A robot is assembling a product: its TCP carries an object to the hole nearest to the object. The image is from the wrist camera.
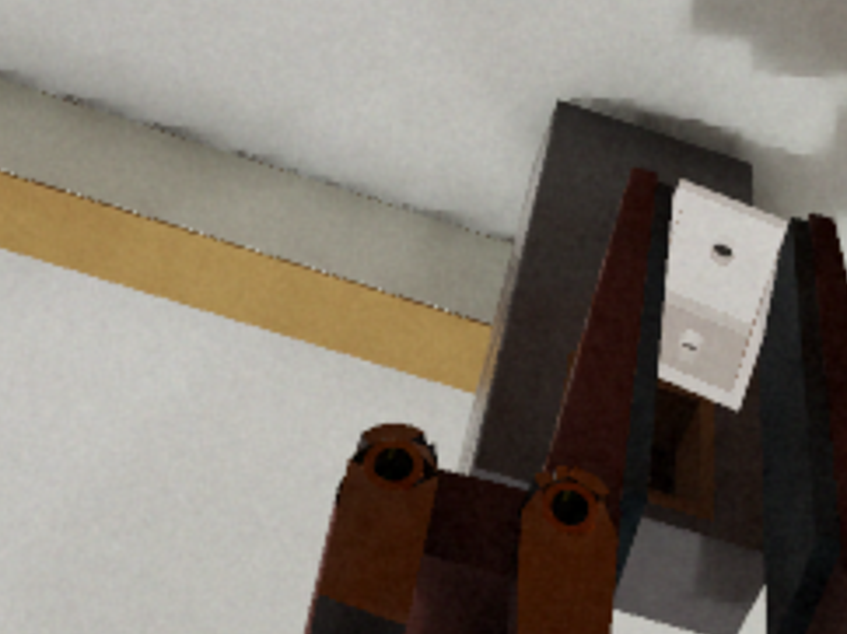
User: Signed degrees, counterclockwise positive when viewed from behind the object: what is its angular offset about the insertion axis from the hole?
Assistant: -14
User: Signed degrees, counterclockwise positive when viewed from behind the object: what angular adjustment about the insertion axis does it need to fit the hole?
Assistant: +14
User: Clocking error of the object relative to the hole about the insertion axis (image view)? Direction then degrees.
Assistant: CW 14 deg
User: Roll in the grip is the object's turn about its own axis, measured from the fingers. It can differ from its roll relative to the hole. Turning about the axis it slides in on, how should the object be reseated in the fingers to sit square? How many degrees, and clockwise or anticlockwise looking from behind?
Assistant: 12 degrees anticlockwise
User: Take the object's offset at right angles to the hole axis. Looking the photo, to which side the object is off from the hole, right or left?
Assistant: Right
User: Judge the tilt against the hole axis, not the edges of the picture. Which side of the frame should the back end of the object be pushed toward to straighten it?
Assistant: Right
